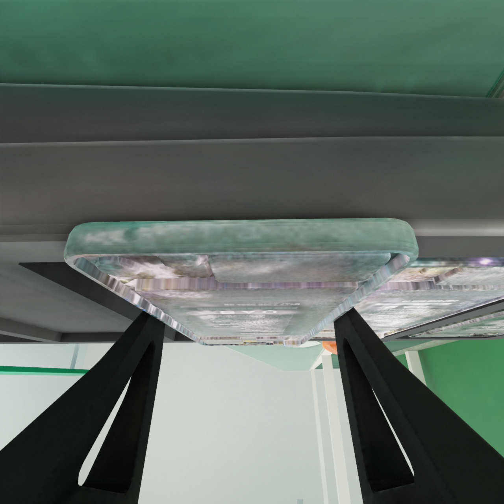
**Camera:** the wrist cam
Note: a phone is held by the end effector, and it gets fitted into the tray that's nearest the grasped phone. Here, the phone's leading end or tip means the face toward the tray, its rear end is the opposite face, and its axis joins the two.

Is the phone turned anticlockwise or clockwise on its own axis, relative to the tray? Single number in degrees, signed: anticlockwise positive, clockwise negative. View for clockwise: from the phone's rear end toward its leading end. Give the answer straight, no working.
+1.0

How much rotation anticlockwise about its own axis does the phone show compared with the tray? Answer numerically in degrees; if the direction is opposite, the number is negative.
+1.0

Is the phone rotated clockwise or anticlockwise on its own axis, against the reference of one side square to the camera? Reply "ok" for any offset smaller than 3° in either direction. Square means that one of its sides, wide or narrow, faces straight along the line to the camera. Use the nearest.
ok

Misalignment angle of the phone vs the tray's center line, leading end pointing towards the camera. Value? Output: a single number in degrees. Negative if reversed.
+0.3

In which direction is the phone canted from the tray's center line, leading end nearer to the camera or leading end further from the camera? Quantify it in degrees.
nearer, 0.3°

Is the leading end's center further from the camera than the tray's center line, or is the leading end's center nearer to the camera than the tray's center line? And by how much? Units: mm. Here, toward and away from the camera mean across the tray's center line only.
Can't tell exactly from this view: somewhere between 36.0 mm nearer and 24.0 mm nearer. A closer look or another angle would help.

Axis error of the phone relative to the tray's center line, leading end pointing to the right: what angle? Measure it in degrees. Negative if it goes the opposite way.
+0.7

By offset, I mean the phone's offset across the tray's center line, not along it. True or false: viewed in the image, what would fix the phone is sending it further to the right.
False

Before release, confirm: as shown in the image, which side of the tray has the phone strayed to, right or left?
Right

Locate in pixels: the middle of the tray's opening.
[208, 319]

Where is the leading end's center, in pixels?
[249, 310]

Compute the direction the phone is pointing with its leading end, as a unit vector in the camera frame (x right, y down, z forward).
[-0.01, -0.91, 0.42]

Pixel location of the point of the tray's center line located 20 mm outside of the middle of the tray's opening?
[207, 356]

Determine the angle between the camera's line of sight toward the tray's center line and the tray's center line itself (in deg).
78.8°

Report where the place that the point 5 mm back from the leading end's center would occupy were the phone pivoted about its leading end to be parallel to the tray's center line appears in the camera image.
[249, 320]

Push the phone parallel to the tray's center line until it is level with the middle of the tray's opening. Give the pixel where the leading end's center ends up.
[249, 305]

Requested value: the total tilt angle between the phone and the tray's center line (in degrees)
0.8°
